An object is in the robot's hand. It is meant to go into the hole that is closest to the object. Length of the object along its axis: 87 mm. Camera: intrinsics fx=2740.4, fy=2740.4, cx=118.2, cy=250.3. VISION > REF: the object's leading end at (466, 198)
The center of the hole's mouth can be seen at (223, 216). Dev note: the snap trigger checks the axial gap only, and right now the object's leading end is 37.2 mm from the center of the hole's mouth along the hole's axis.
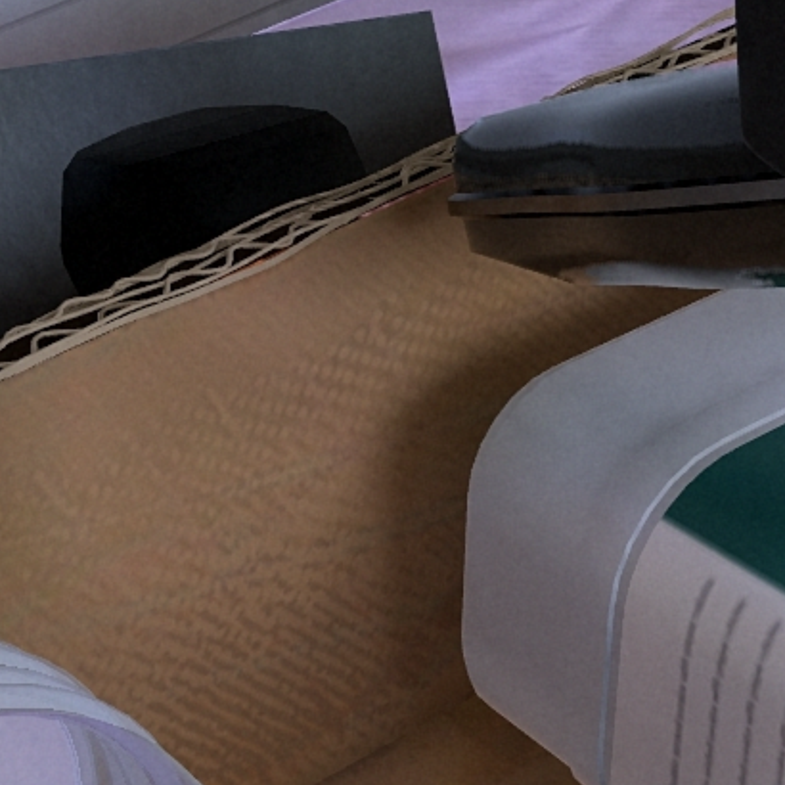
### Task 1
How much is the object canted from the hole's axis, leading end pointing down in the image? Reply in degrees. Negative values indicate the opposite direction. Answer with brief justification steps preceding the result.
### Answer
Leading end at (466, 198)
30 mm back along its center line: (706, 173)
If it were straight, that would be at (706, 146)
The difference has a component of 25.9 px down in the image
At about 12.02 px/mm, that's 25.9 / 12.02 = 2.2 mm
Its rear end leans asin(2.2 / 30) = 4° that way, so its leading end points up in the image
Answer: -4
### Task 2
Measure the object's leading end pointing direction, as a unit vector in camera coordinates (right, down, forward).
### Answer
[-0.56, 0.06, 0.83]
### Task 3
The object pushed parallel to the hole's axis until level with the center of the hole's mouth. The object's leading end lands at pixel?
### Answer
(228, 250)
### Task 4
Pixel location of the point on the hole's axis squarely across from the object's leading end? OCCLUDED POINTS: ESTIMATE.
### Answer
(461, 160)
